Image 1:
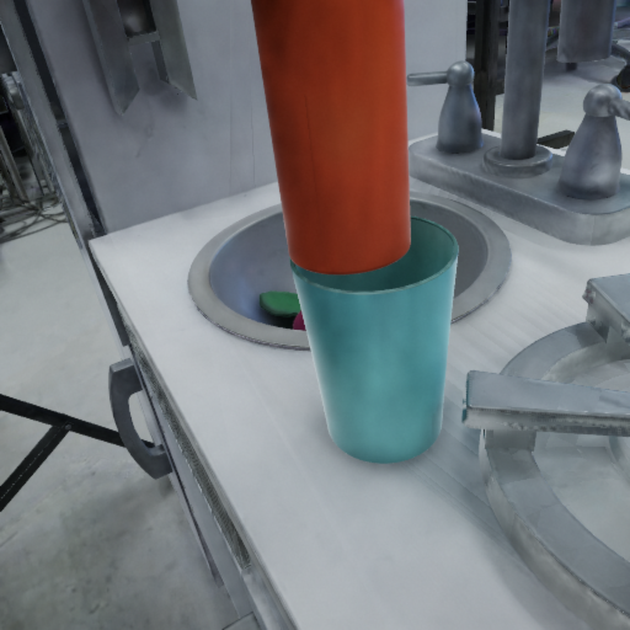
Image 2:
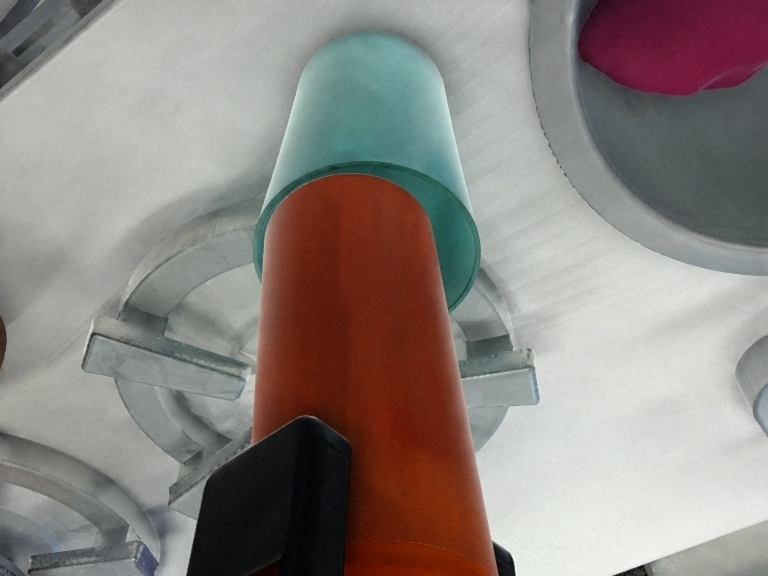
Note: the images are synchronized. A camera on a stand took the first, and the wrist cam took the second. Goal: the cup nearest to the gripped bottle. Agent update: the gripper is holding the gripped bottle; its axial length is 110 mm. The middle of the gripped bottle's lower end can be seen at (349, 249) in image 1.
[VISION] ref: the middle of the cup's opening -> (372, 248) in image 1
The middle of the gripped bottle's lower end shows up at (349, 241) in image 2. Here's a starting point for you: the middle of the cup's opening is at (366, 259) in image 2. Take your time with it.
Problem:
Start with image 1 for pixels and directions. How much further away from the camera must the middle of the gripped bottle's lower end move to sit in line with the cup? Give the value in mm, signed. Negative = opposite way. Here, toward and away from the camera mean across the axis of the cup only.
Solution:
2.7
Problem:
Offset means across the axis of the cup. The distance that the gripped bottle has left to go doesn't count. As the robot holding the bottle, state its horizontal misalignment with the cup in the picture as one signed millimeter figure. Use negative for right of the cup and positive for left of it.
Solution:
+6.4 mm
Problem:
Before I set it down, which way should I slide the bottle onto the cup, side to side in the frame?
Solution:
Right
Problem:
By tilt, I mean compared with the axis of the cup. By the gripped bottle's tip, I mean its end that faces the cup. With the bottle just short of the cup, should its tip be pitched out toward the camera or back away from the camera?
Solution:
Back away from the camera
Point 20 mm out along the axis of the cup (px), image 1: (367, 181)
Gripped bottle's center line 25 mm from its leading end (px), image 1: (341, 160)
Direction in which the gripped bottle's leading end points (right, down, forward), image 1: [0.11, 0.86, 0.49]
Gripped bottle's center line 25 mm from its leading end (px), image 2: (354, 325)
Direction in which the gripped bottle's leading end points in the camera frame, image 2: [-0.07, -0.64, 0.76]
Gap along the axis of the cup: 1.7 mm
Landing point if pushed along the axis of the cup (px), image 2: (349, 235)
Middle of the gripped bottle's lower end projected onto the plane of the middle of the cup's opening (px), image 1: (350, 255)
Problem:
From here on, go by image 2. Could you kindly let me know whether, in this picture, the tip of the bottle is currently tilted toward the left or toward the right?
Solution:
The tip is tilted toward the left.
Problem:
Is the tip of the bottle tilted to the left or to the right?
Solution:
The tip is tilted to the left.
